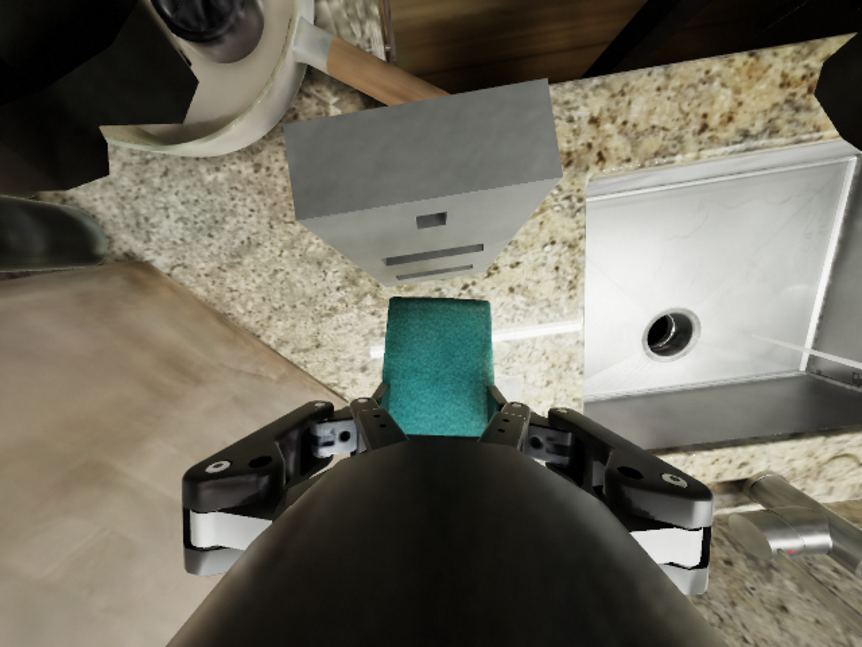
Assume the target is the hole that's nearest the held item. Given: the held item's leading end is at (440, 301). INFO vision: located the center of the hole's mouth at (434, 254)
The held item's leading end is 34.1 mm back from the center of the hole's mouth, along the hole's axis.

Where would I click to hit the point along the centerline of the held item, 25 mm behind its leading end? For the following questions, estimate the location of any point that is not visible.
(440, 335)
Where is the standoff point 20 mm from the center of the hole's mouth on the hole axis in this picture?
(438, 282)
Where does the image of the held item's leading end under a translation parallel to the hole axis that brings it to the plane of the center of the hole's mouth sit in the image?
(434, 255)
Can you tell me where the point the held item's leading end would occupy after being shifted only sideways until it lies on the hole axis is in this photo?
(440, 301)
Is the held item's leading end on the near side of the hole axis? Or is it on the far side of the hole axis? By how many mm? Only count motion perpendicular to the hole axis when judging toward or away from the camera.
Unclear from this view: probably between 3.0 mm to the near side and 12.0 mm to the far side. A closer look or another angle would help.
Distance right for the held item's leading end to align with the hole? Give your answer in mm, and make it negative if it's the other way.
0.0
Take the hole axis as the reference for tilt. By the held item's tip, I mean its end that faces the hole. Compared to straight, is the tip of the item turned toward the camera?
No
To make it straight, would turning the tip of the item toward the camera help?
Yes
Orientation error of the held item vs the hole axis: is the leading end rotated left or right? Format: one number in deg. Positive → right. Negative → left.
+8.7
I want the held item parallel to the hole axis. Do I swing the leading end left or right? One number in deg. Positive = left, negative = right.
+8.7
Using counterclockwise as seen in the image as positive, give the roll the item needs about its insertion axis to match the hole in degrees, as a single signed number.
2.7
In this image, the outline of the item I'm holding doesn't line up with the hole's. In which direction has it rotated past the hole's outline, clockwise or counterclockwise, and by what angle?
Clockwise, 2.7°.
